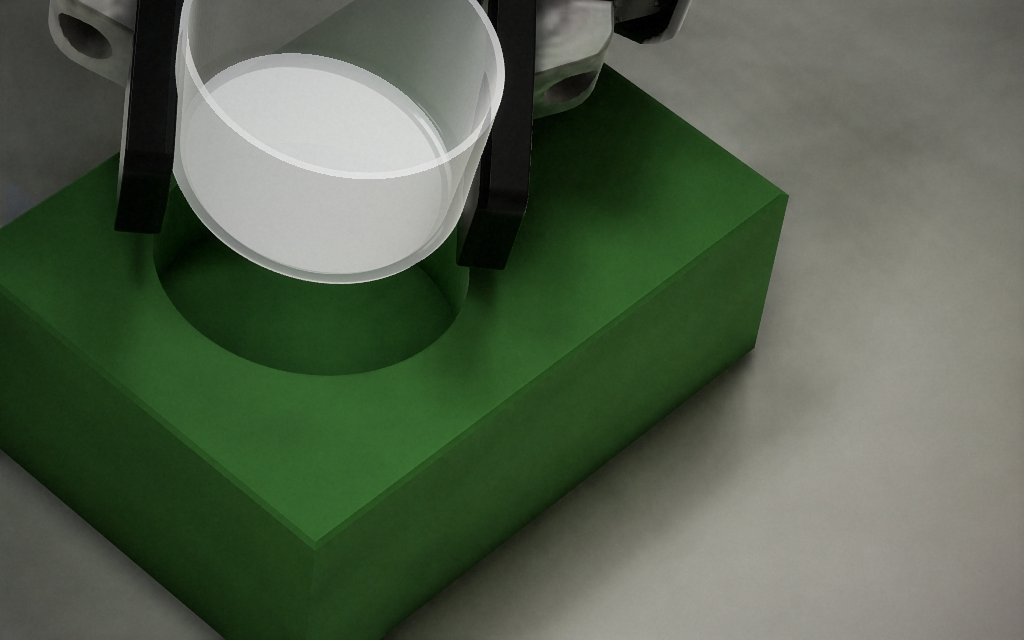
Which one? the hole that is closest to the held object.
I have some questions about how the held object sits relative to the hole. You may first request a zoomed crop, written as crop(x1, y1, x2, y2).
crop(110, 0, 660, 550)
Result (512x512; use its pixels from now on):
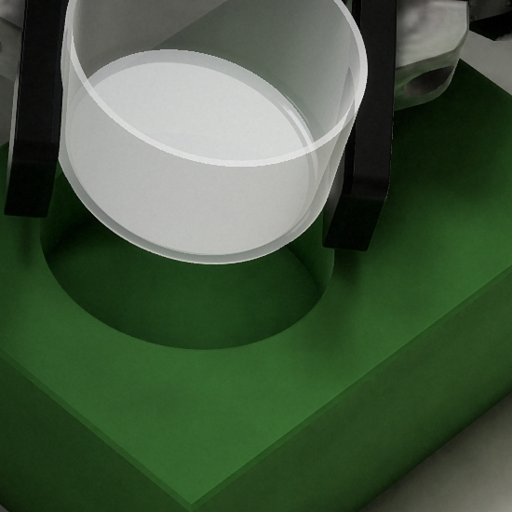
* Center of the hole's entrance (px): (186, 238)
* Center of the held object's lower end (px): (190, 158)
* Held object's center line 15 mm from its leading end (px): (204, 97)
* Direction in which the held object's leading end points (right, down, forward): [-0.18, 0.59, 0.79]
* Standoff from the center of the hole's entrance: 10.6 mm
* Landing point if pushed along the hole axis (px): (186, 205)
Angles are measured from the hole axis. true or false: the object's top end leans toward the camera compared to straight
true
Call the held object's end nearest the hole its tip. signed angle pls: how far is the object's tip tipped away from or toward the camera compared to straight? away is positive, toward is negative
+5°
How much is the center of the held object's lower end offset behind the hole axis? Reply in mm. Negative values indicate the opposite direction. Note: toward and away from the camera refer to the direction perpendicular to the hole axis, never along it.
6.9
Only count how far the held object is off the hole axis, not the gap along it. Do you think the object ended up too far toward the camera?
No
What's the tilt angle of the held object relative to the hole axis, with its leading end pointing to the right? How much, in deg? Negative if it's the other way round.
-5
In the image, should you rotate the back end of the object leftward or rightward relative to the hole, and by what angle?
Leftward, 5°
